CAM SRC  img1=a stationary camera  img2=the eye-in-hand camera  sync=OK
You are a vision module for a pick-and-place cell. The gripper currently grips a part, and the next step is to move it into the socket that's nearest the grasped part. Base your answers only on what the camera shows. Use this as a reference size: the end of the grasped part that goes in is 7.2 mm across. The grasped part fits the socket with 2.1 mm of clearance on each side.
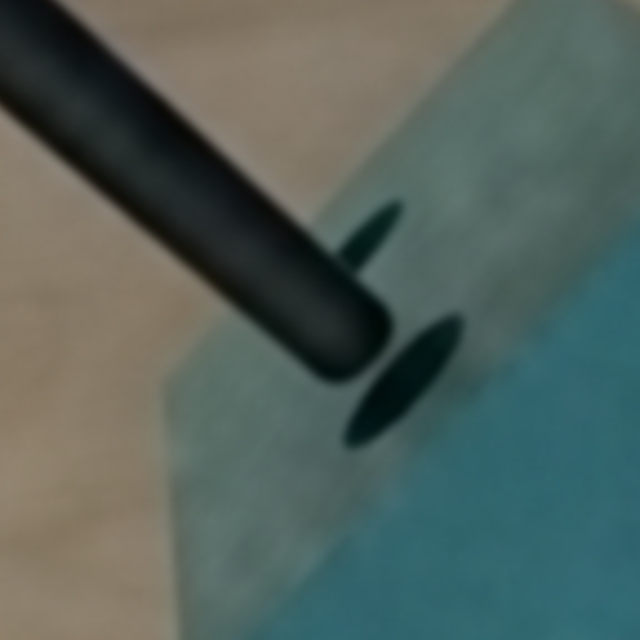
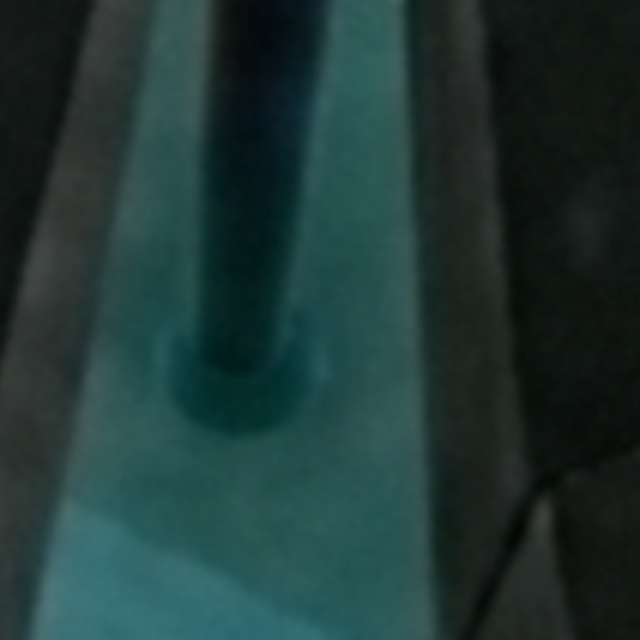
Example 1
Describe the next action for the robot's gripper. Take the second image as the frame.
It's lined up and straight, so guide it straight in.
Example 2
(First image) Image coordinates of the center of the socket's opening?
(403, 380)
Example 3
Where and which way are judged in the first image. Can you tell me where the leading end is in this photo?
(371, 358)
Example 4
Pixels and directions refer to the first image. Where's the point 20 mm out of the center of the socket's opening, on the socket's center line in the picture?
(156, 168)
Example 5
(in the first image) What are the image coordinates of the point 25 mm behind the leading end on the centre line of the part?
(57, 80)
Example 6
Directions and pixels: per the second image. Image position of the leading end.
(236, 345)
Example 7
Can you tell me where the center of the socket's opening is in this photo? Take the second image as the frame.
(241, 359)
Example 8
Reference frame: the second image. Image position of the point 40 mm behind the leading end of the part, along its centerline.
(268, 18)
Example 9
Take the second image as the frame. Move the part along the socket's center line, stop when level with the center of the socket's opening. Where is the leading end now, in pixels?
(235, 363)
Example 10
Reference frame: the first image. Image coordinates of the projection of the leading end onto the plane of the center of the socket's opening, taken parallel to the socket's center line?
(401, 385)
